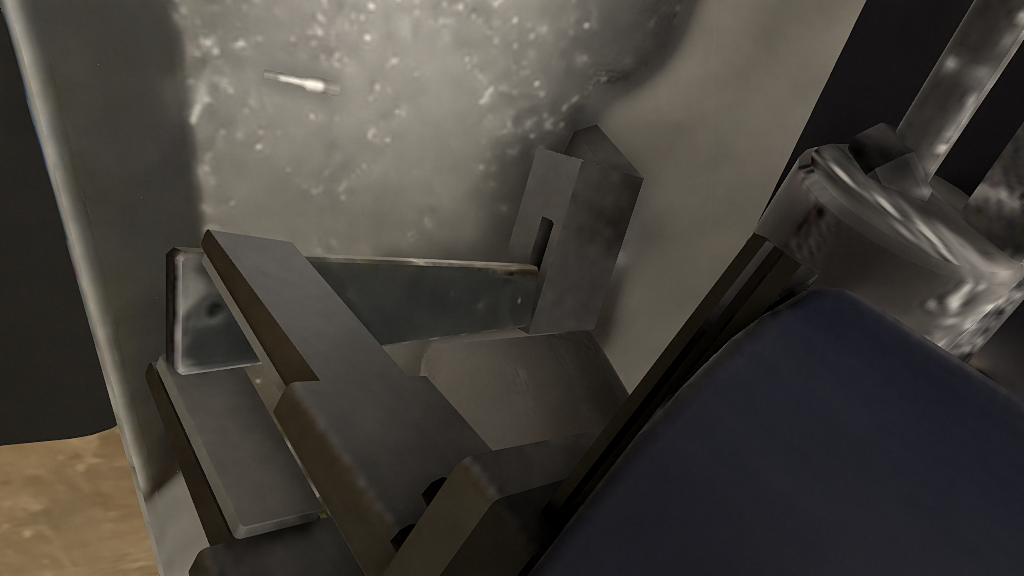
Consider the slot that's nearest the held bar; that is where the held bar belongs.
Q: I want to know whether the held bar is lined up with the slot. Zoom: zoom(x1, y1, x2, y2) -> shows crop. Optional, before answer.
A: zoom(340, 180, 630, 470)
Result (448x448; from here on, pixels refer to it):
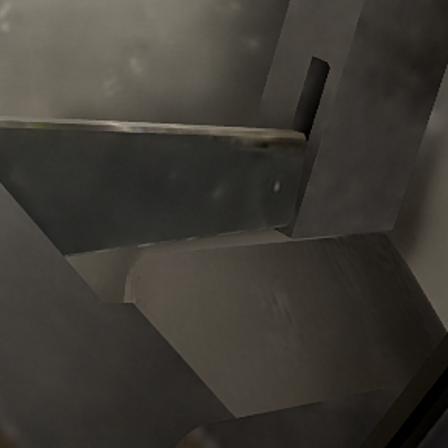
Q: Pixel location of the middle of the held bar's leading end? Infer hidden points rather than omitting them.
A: x=294, y=177
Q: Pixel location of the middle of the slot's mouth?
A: x=307, y=108
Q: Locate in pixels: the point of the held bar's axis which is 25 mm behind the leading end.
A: x=229, y=181
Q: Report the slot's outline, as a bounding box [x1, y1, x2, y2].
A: [284, 56, 328, 159]
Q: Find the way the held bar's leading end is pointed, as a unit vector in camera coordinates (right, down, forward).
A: [0.61, -0.03, 0.80]
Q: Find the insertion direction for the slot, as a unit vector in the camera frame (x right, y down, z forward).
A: [0.63, 0.00, 0.77]
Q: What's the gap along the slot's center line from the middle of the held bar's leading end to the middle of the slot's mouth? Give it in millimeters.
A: 2.0 mm
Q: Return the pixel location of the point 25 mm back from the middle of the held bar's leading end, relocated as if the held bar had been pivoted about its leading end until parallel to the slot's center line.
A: x=226, y=178
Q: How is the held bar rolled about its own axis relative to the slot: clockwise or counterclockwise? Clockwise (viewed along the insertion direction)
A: counterclockwise
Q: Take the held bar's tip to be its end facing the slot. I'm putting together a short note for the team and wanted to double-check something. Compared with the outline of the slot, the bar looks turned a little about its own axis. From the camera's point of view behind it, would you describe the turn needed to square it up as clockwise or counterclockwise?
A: Clockwise
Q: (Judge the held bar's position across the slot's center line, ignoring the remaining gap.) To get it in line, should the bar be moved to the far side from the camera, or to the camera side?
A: To the camera side, 1.5 mm.
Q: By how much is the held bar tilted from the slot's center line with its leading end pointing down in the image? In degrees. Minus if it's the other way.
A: -2
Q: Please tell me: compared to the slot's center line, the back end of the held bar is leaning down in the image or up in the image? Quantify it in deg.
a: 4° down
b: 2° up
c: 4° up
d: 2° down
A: d
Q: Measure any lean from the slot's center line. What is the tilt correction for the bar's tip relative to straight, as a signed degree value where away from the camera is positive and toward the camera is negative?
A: -2°
